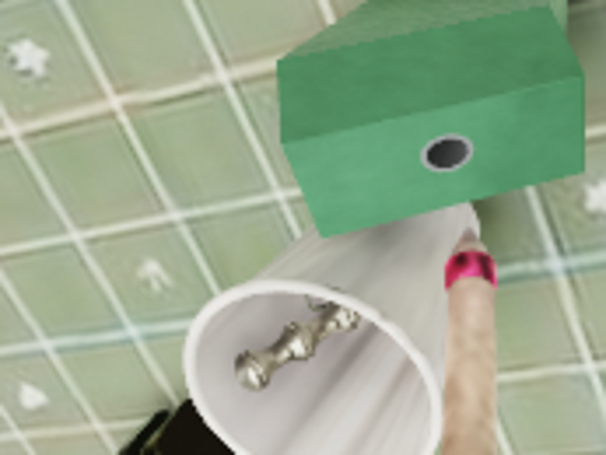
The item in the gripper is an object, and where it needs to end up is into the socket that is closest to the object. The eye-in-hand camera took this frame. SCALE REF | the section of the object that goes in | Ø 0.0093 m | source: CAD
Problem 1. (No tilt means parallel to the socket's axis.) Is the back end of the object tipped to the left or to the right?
left
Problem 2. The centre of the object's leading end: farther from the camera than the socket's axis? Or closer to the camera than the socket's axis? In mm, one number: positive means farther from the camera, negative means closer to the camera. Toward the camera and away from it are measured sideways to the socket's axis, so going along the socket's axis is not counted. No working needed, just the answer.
15.3
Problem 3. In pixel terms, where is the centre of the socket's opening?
[447, 153]
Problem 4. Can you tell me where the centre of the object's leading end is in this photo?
[468, 226]
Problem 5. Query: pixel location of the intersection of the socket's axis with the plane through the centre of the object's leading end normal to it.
[456, 188]
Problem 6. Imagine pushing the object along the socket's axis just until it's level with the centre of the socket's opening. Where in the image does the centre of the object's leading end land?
[459, 191]
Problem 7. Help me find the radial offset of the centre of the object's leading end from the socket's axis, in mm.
15.3 mm
